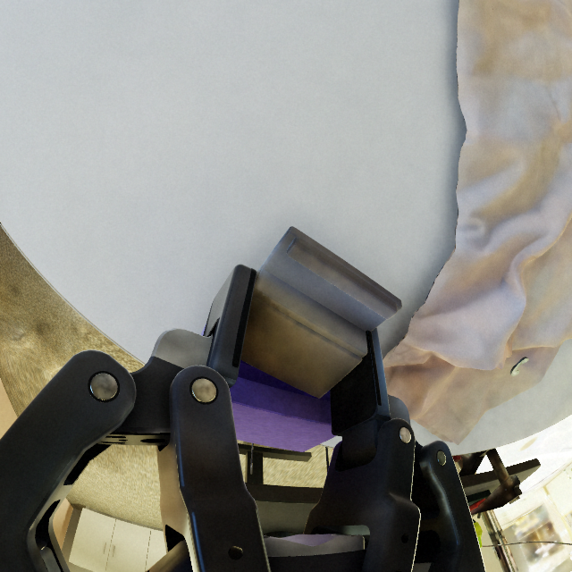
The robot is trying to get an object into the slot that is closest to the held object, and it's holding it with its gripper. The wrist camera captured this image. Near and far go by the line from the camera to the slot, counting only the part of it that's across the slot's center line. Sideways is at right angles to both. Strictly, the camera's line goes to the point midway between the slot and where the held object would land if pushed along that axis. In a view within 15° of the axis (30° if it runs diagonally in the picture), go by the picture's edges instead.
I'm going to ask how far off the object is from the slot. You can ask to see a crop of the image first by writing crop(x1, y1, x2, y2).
crop(120, 200, 390, 470)
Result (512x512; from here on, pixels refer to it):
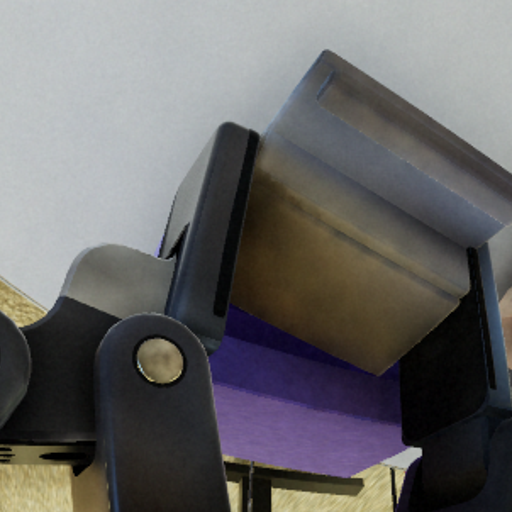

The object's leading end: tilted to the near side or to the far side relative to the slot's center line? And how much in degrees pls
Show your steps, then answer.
Leading end at (294, 291)
30 mm back along its center line: (387, 207)
If it were straight, that would be at (378, 194)
The difference has a component of 3.0 px to the near side
At about 3.73 px/mm, that's 3.0 / 3.73 = 0.8 mm
Its tail end leans asin(0.8 / 30) = 2° that way, so its leading end points to the far side
Answer: 2° to the far side

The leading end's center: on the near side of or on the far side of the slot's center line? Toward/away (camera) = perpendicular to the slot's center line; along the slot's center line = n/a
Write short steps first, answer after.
Leading end at (294, 291), slot at (308, 315)
Gap along the axis ≈ 6.7 mm
Pushed straight in, it lands at (279, 307)
Its miss has a component of 14.2 px to the near side
Scale that way ≈ 3.77 px/mm
Offset = 14.2 / 3.77 = 3.8 mm
Answer: near side

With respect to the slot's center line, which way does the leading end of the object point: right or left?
left

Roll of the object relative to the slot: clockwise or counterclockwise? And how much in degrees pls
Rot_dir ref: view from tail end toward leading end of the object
9° clockwise

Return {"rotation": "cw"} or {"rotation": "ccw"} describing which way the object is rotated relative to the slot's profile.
{"rotation": "cw"}

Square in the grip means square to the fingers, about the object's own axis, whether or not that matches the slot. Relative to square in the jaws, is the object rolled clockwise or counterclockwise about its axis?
clockwise
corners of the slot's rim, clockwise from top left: (215, 242), (395, 303), (400, 382), (199, 327)
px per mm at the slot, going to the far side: 3.7
